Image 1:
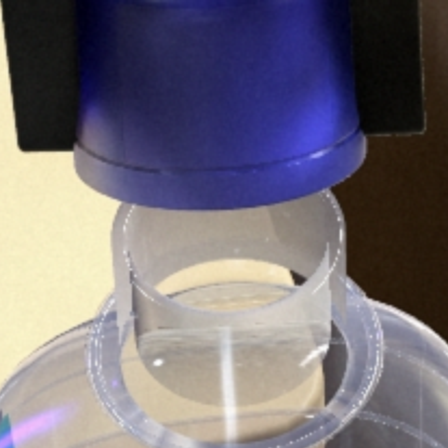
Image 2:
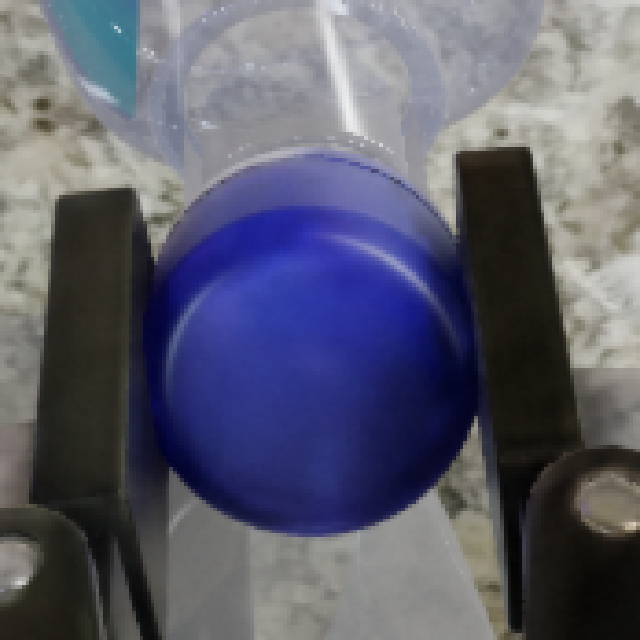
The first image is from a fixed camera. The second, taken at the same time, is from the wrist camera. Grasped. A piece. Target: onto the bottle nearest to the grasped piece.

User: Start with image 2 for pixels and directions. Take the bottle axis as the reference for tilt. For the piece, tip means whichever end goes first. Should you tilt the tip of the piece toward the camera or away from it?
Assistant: toward
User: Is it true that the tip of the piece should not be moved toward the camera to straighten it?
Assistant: No
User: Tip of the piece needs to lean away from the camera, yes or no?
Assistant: No
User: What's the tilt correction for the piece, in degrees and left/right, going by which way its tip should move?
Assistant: 2.0° left
